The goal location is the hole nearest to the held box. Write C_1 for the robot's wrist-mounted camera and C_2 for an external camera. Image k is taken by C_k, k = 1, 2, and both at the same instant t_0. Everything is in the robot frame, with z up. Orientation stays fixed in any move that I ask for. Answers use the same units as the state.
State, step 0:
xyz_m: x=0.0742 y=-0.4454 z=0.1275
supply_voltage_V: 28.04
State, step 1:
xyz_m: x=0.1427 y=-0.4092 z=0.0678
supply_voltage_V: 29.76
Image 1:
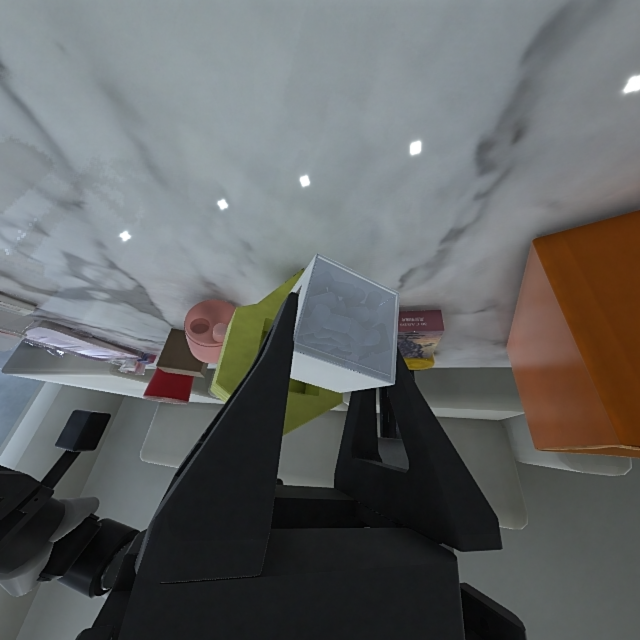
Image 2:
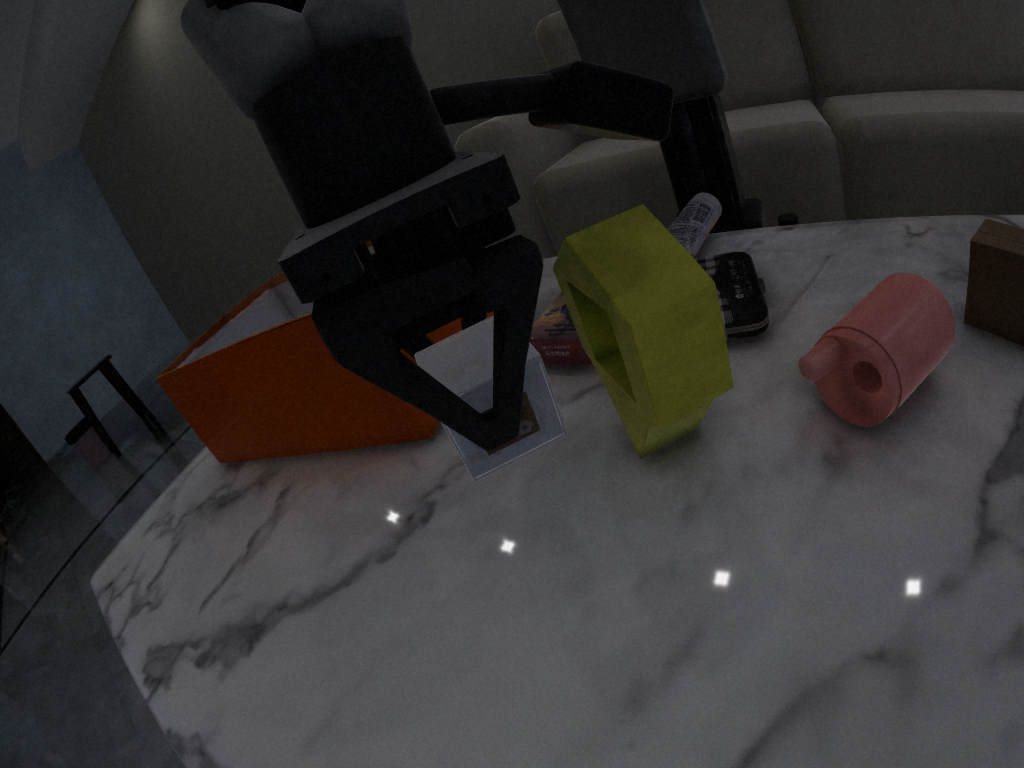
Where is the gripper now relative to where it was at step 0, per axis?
x=0.0685 y=0.0362 z=-0.0597
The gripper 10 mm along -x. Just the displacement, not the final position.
x=-0.0100 y=0.0000 z=0.0000
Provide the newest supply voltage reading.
29.76 V
